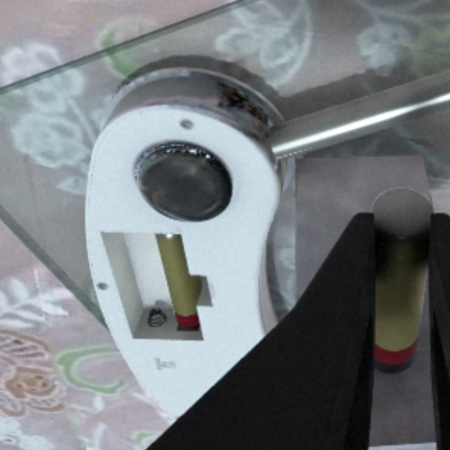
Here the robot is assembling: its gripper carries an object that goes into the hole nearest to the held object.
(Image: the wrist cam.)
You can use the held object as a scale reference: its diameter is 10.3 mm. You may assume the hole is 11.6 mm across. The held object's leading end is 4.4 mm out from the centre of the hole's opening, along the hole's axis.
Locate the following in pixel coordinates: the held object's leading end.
[391, 345]

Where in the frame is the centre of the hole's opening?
[389, 348]

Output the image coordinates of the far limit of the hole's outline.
[391, 325]

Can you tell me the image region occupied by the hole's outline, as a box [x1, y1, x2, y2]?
[362, 325, 417, 373]

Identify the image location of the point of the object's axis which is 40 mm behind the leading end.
[401, 226]

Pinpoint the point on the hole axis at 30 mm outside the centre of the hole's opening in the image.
[397, 249]

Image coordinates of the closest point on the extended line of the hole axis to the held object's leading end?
[390, 335]

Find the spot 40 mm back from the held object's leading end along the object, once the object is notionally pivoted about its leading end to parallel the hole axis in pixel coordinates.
[404, 200]

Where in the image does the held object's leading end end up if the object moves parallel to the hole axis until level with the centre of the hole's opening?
[390, 358]

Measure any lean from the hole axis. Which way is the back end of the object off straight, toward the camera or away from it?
Toward the camera, by 8°.

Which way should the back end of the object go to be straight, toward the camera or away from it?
Away from the camera, by 8°.

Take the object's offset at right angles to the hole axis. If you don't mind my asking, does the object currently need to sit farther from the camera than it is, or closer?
farther

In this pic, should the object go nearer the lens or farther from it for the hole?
Farther

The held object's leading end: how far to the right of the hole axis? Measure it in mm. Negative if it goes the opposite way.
0.4

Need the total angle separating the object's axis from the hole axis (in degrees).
8°
